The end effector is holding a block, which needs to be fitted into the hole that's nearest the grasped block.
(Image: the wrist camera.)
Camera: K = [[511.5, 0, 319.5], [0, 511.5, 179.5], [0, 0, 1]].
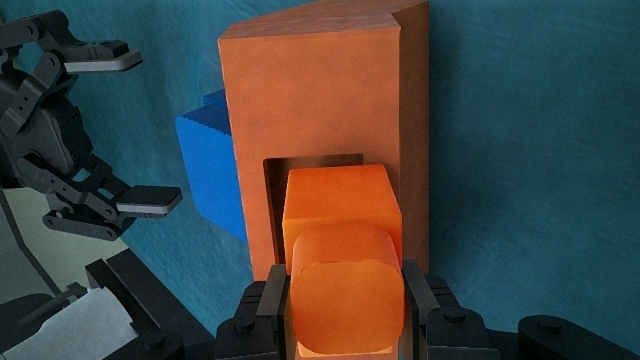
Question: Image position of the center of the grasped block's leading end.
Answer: (340, 249)
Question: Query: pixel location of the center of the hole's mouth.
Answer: (319, 238)
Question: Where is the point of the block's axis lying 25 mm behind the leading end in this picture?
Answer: (343, 289)
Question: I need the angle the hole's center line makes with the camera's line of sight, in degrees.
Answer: 33
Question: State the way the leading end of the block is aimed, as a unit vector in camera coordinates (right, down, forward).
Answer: [-0.01, -0.38, 0.93]
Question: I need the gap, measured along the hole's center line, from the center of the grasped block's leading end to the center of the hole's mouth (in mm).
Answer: 4.4
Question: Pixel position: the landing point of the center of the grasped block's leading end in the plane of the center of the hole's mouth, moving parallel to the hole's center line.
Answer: (339, 242)
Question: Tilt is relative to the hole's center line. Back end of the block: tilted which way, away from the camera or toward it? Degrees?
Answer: Toward the camera, 4°
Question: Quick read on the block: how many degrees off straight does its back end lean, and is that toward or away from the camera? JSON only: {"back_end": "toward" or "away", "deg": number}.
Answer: {"back_end": "toward", "deg": 4}
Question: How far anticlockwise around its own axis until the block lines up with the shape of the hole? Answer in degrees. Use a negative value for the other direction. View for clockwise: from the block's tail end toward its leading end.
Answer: 1
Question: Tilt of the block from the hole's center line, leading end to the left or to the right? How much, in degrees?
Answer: 1° left
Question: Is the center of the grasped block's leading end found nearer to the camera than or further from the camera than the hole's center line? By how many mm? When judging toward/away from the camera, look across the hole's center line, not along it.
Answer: 1.9 mm further
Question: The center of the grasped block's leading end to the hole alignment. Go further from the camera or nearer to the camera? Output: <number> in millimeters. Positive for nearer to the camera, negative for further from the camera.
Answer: 1.9
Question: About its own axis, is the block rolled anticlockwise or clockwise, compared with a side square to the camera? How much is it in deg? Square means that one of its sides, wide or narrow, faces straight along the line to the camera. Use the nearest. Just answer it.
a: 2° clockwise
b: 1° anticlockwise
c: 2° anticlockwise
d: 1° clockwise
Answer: a
